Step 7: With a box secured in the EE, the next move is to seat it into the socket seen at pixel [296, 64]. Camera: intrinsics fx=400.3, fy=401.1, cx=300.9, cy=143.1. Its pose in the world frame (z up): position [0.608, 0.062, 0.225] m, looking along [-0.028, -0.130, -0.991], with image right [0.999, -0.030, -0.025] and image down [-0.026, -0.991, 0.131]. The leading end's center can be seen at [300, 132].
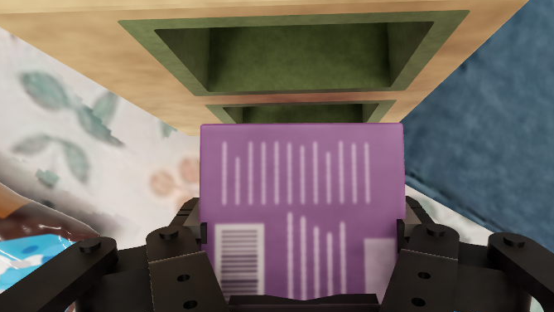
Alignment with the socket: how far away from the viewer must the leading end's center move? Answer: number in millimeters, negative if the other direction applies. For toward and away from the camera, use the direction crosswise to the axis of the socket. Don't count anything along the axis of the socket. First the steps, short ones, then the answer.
Leading end at [300, 132], socket at [296, 64]
Gap along the axis ≈ 12.9 mm
Pushed straight in, it lands at [299, 97]
Its miss has a component of 32.5 px away from the viewer
Scale that way ≈ 0.94 px/mm
Offset = 32.5 / 0.94 = 34.6 mm
Final answer: -34.6
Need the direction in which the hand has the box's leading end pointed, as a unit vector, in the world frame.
[0.01, 0.98, -0.22]
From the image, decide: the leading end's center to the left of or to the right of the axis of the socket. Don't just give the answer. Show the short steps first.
Leading end at [300, 132], socket at [296, 64]
Gap along the axis ≈ 12.9 mm
Pushed straight in, it lands at [299, 97]
Its miss has a component of 2.2 px to the right
Scale that way ≈ 3.1 px/mm
Offset = 2.2 / 3.1 = 0.7 mm
Final answer: Right
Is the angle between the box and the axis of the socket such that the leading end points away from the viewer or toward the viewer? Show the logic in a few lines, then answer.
If it were straight, the box would be seen about 80° from end-on
It's seen about 83° from end-on
Its tail end leans 83 - 80 = 3° away from the viewer, so its leading end points toward the viewer
Final answer: Toward
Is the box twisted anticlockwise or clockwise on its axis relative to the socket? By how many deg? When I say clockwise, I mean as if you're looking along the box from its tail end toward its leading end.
Clockwise, 2 degrees
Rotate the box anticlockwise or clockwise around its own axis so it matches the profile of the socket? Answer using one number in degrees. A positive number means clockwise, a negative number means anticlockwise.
-2
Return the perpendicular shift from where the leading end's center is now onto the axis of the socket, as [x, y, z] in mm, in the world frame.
[0.4, 9.7, 33.2]
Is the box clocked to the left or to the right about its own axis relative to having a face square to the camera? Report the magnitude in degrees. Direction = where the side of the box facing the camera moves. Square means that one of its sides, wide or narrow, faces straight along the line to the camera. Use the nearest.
Right, 1 degree
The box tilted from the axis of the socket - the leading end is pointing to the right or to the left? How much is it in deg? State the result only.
Right, 1 degree
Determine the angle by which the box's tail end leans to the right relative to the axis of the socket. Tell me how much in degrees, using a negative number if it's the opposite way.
-1
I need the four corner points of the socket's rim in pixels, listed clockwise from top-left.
[152, 29], [435, 21], [390, 87], [208, 92]
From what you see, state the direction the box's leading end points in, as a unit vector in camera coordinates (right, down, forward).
[-0.01, -1.00, 0.09]
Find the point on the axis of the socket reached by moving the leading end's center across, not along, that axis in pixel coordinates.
[297, 109]
